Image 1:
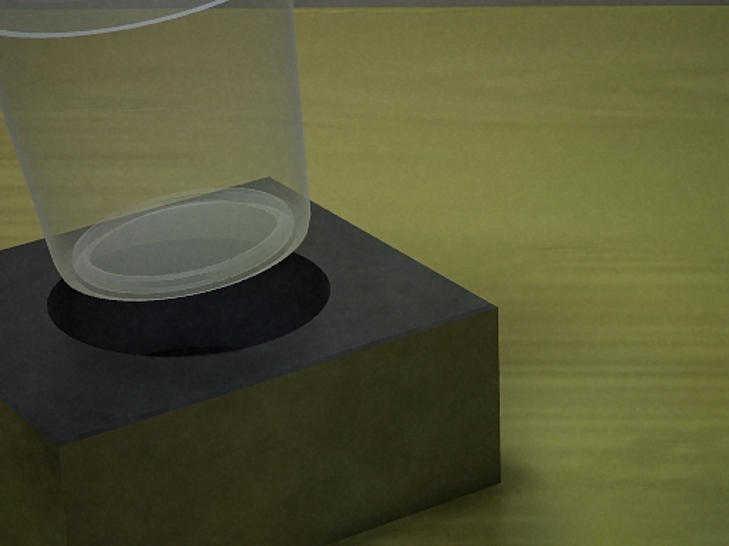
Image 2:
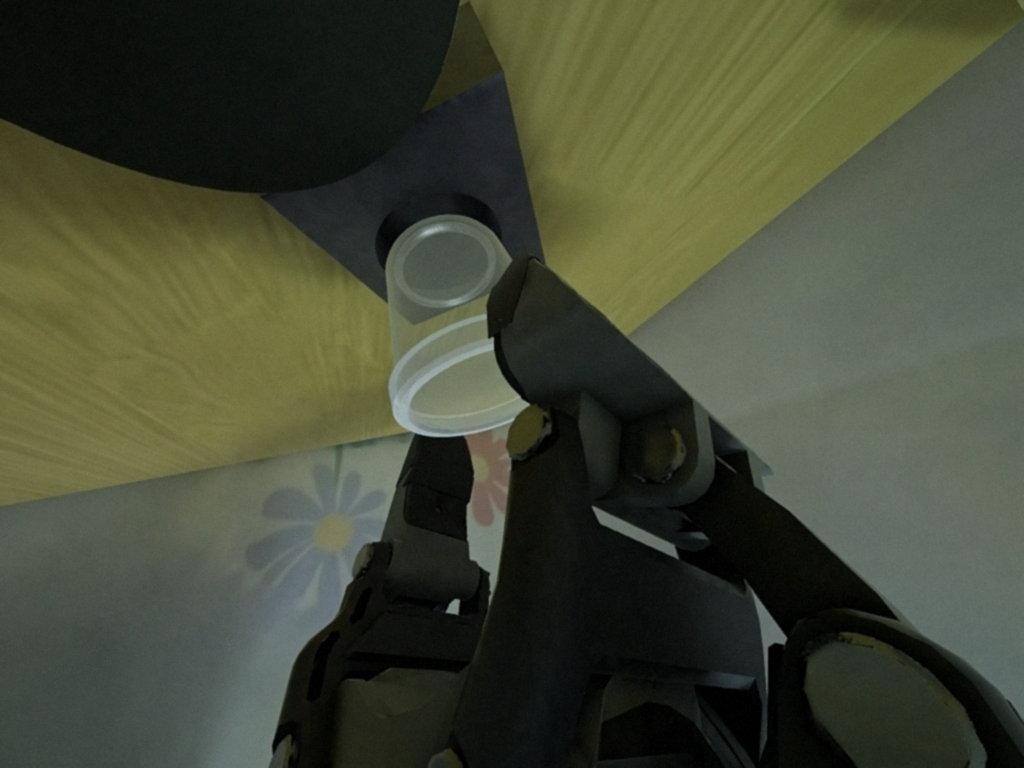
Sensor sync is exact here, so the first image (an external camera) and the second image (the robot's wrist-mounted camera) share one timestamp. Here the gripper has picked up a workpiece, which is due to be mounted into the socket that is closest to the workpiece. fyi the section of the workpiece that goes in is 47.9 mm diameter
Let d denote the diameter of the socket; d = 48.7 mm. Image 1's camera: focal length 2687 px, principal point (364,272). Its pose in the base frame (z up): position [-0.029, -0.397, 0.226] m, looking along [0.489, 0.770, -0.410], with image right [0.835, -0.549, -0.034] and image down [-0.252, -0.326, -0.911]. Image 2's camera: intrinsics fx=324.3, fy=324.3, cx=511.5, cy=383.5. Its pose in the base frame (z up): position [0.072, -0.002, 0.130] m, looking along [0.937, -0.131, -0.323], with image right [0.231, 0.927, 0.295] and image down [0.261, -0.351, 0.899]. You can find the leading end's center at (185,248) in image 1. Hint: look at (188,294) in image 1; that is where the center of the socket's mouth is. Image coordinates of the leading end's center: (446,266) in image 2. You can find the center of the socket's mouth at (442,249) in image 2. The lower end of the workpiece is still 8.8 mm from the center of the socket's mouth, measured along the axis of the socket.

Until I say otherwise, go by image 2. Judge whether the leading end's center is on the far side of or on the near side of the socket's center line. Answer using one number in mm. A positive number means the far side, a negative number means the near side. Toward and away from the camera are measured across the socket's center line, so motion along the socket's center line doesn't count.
0

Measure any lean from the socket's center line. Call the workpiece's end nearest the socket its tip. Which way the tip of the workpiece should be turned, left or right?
It should be turned to the right.

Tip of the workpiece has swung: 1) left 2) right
1

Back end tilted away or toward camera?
toward

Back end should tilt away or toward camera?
away
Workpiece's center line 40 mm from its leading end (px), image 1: (139,29)
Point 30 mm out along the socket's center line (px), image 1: (178,132)
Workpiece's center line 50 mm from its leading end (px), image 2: (484,375)
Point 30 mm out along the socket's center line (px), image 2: (460,312)
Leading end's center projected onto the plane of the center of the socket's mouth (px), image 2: (441,248)
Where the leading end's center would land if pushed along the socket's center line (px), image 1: (188,295)
